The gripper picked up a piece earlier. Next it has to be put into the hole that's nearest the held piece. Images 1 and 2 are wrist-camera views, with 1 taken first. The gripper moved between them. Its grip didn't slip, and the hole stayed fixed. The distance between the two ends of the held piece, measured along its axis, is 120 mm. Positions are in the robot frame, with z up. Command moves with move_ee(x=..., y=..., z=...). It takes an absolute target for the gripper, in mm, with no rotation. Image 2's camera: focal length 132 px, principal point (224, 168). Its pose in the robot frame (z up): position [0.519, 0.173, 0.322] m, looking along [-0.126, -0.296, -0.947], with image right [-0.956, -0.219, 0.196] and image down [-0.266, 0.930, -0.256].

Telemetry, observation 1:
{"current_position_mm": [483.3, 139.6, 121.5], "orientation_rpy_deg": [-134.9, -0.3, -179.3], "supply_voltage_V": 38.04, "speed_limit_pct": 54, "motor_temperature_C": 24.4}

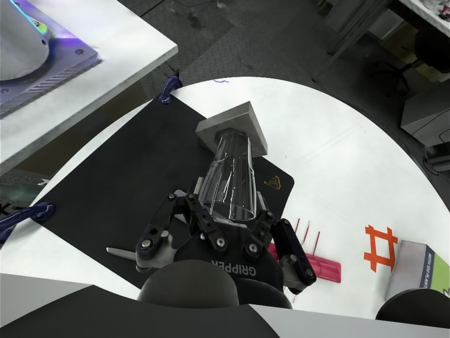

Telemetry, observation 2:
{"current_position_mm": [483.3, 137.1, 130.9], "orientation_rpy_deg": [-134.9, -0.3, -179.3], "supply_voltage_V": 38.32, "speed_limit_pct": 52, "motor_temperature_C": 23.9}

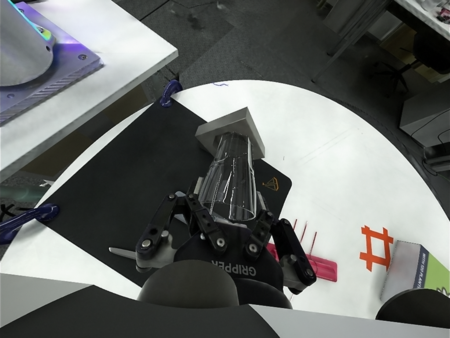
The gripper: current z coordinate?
130.9 mm
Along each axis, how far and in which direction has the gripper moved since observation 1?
[0.0, -2.5, 9.4]
